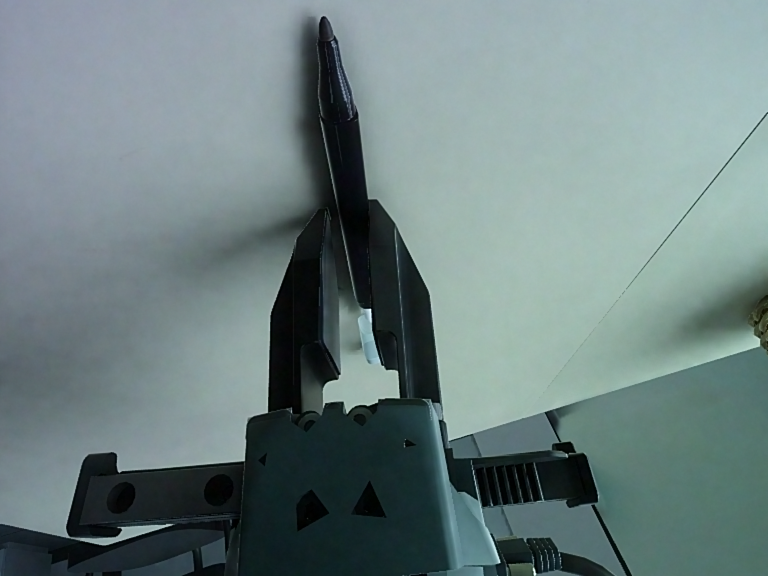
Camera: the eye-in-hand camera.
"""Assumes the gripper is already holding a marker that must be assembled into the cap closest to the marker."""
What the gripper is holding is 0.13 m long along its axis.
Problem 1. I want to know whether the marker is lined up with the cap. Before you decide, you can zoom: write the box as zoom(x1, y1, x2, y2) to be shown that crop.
zoom(330, 260, 430, 360)
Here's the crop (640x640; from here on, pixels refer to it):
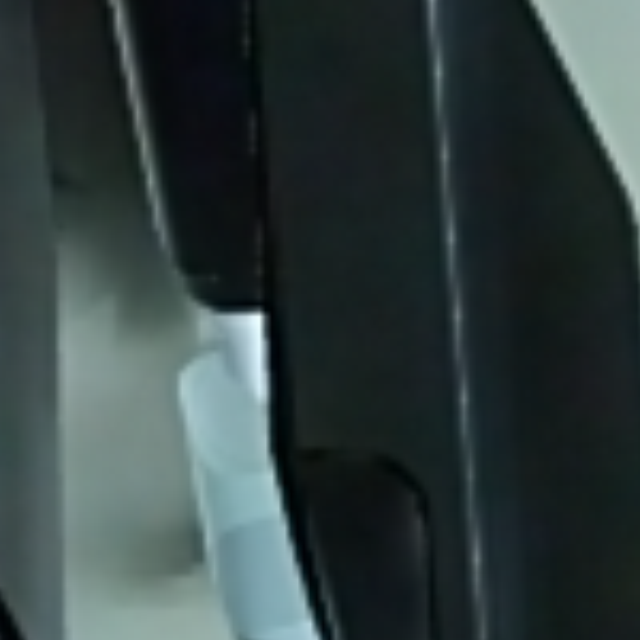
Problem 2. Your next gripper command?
It's lined up and straight, so push it straight in.
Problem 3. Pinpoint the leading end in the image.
(261, 395)
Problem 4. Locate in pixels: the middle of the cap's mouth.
(259, 404)
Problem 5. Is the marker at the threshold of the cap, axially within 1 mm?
Yes
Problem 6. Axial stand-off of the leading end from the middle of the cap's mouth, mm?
0.5 mm
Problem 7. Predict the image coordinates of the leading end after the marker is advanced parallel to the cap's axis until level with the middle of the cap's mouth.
(261, 399)
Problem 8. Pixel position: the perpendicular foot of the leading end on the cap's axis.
(259, 401)
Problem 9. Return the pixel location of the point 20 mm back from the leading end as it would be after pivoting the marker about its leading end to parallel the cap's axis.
(242, 241)
